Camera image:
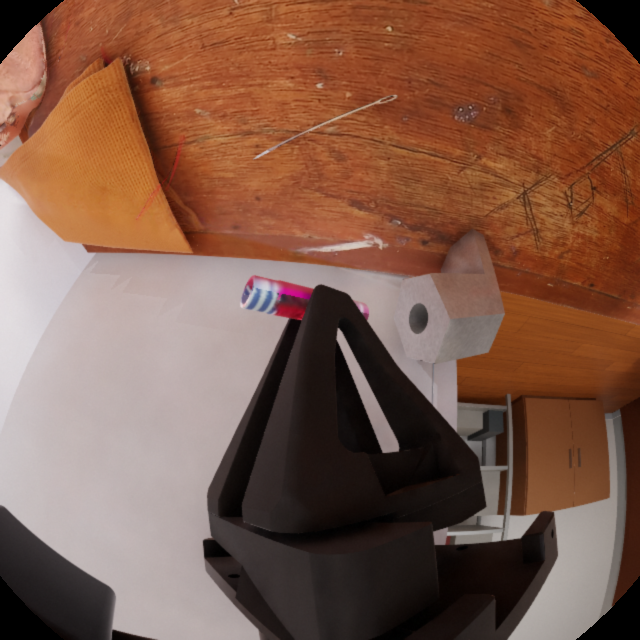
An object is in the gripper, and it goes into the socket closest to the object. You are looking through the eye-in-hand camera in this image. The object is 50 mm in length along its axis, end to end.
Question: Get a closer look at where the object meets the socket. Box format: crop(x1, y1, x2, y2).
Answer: crop(210, 190, 470, 450)
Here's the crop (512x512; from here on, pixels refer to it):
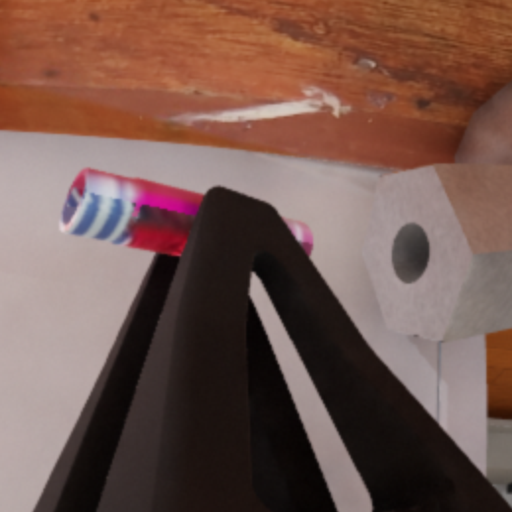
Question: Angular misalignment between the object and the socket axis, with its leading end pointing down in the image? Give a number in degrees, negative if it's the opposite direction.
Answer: +12
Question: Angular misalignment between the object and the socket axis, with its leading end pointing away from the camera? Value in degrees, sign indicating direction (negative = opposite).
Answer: +18
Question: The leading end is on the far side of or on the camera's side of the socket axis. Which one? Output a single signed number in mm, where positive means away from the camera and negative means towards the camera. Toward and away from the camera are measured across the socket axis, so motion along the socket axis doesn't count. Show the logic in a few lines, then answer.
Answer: Leading end at (294, 248), socket at (409, 253)
Gap along the axis ≈ 29.8 mm
Pushed straight in, it lands at (407, 239)
Its miss has a component of 1.3 px away from the camera
Scale that way ≈ 2.42 px/mm
Offset = 1.3 / 2.42 = 0.5 mm
Answer: +0.5
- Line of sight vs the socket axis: 54 degrees
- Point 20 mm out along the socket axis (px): (336, 259)
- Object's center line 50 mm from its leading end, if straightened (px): (55, 266)
